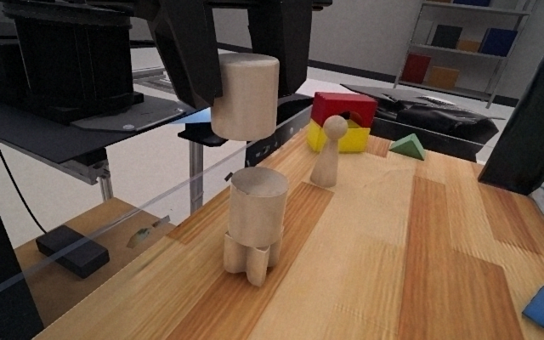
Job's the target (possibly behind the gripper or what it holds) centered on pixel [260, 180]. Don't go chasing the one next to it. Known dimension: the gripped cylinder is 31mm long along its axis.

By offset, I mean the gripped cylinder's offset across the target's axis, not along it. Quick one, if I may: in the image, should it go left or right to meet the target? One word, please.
right
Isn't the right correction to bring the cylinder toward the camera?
Yes
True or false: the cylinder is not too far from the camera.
False
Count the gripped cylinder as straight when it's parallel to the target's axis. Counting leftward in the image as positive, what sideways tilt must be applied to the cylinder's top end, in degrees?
-4°
